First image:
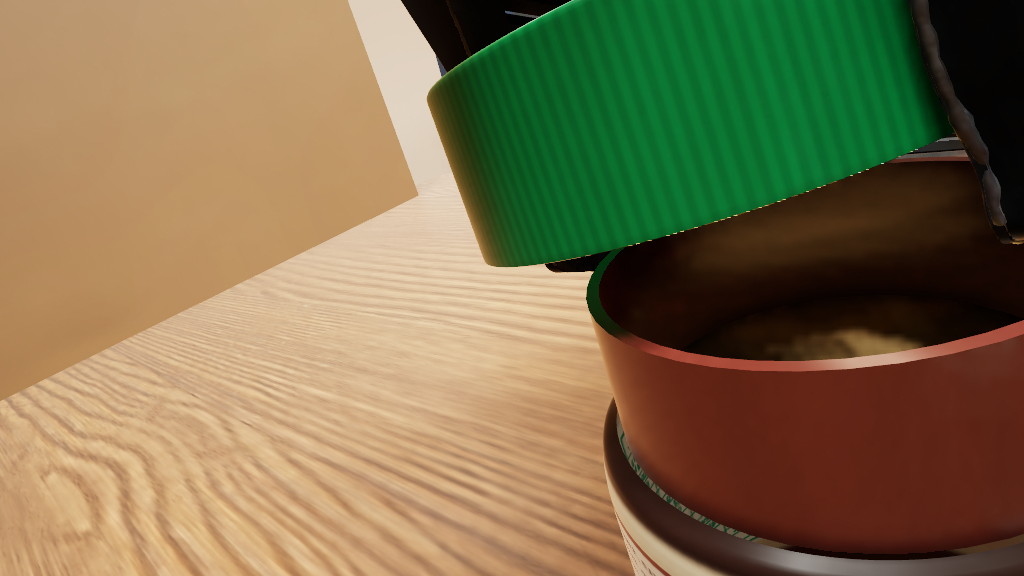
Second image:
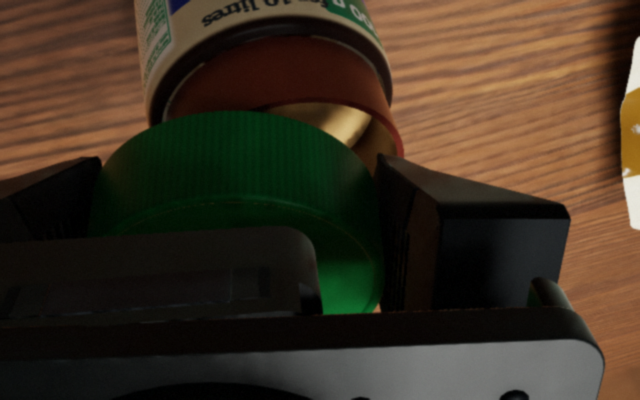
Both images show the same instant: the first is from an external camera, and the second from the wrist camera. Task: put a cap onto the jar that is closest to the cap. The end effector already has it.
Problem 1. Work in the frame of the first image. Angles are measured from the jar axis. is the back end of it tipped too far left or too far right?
left

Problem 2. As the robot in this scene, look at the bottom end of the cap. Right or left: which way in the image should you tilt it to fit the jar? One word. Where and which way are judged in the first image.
left

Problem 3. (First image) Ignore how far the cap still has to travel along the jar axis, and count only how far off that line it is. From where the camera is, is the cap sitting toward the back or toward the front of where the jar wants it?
back

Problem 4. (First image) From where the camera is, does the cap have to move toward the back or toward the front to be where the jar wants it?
front

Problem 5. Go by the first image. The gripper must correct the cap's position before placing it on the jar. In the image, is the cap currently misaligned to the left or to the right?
To the left

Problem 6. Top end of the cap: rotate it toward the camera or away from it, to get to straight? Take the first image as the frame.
Toward

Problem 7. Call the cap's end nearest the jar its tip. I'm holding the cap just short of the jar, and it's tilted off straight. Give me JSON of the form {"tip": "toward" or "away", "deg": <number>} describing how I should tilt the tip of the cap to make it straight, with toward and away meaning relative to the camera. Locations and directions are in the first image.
{"tip": "away", "deg": 7.9}

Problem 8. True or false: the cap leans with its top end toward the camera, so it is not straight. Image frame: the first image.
False
